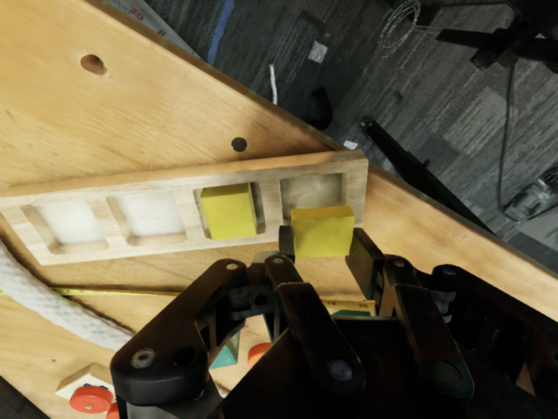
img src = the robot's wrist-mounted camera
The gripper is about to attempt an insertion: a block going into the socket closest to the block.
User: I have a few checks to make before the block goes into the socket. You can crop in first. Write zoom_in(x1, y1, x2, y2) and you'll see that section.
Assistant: zoom_in(230, 140, 350, 260)
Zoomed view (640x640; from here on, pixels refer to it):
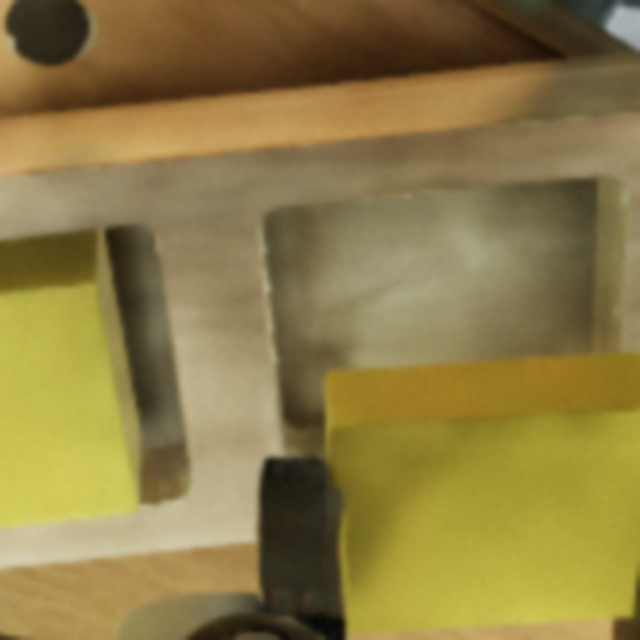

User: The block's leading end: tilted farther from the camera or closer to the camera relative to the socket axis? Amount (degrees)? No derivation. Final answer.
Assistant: 2 degrees farther

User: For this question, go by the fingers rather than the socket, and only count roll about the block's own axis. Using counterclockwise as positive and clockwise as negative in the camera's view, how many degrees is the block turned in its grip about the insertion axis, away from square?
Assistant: +7°

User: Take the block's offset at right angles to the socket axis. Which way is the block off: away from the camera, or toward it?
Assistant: away

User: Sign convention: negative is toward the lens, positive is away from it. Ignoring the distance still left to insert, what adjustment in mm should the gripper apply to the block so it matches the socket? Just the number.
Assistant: -2.4

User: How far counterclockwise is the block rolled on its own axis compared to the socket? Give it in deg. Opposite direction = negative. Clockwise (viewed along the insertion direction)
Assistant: -1

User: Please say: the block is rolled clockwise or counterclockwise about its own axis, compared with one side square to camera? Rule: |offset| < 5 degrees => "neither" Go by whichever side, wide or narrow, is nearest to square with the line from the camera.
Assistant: clockwise

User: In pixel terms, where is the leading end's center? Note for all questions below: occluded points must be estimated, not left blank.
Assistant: (479, 465)

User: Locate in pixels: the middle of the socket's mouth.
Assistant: (445, 339)

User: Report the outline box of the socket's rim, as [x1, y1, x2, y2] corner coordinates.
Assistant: [257, 171, 624, 489]

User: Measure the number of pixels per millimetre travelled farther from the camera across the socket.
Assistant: 7.3

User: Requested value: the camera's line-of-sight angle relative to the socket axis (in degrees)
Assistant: 34

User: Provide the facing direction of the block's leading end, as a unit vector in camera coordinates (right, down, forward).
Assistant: [-0.02, -0.53, 0.85]

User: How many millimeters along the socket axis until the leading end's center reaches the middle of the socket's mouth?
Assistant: 20.6 mm

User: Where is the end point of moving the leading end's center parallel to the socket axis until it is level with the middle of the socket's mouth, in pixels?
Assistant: (450, 356)

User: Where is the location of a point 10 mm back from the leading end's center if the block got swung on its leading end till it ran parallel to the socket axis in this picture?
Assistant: (495, 526)
